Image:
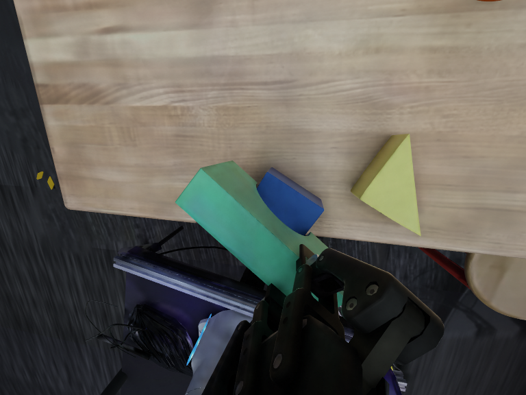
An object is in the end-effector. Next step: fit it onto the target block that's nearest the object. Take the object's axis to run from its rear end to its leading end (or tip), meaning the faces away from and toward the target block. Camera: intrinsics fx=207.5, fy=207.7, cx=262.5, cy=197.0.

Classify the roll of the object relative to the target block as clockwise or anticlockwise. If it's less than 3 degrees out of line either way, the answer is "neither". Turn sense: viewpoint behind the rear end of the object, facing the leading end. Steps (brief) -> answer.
Across its leading end, its midline runs from [222, 172] to [322, 262]
Matched to the target block, that would run from [217, 181] to [329, 255]
So it's rolled about 9° clockwise
So: Clockwise

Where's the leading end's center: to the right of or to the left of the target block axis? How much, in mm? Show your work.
Leading end at [273, 217], target block at [277, 217]
Gap along the axis ≈ 3.2 mm
Pushed straight on, it lands at [273, 216]
Its miss has a component of 3.8 px to the left
Scale that way ≈ 0.88 px/mm
Offset = 3.8 / 0.88 = 4.3 mm
So: Left, 4.3 mm

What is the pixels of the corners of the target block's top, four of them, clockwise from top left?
[266, 171], [325, 209], [286, 258], [233, 224]

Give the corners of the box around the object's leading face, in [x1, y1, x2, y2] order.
[213, 160, 334, 271]

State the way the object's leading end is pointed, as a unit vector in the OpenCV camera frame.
[0.18, -0.25, 0.95]

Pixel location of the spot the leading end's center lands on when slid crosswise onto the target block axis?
[276, 218]
